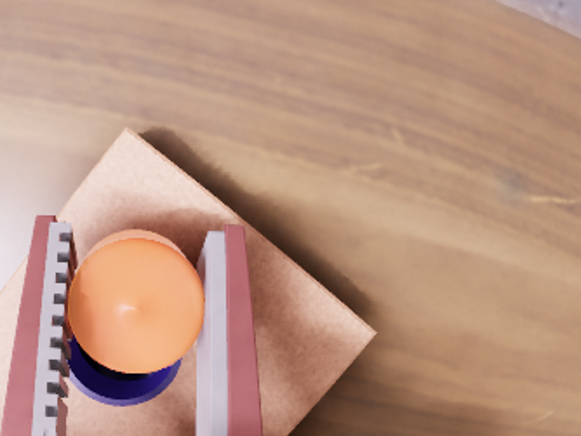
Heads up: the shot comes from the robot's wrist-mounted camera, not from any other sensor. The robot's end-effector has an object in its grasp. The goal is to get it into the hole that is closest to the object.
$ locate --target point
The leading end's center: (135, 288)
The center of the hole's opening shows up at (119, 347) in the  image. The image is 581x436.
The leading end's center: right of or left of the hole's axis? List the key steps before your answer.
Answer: Leading end at (135, 288), hole at (119, 347)
Gap along the axis ≈ 5.0 mm
Pushed straight in, it lands at (137, 284)
Its miss has a component of 18.2 px right
Scale that way ≈ 4.08 px/mm
Offset = 18.2 / 4.08 = 4.5 mm
So: right
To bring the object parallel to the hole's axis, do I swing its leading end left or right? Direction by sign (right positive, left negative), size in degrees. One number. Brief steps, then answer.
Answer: Leading end at (135, 288)
20 mm back along its center line: (136, 304)
If it were straight, that would be at (126, 304)
The difference has a component of 9.6 px right
At about 5.03 px/mm, that's 9.6 / 5.03 = 1.9 mm
Its back end leans asin(1.9 / 20) = 5° that way, so its leading end points left
So: 5
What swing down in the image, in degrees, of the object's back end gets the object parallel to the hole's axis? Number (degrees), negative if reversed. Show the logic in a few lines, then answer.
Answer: Leading end at (135, 288)
20 mm back along its center line: (136, 304)
If it were straight, that would be at (126, 304)
The difference has a component of 0.0 px down in the image
At about 4.95 px/mm, that's 0.0 / 4.95 = 0.0 mm
Its back end leans asin(0.0 / 20) = 0° that way
So: 0
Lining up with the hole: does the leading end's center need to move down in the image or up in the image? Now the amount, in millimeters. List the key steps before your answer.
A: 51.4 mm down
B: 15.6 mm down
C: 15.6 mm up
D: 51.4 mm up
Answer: Leading end at (135, 288), hole at (119, 347)
Gap along the axis ≈ 5.0 mm
Pushed straight in, it lands at (137, 284)
Its miss has a component of 62.4 px up in the image
Scale that way ≈ 4.0 px/mm
Offset = 62.4 / 4.0 = 15.6 mm
So: B
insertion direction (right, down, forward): [0.05, -0.10, 0.99]
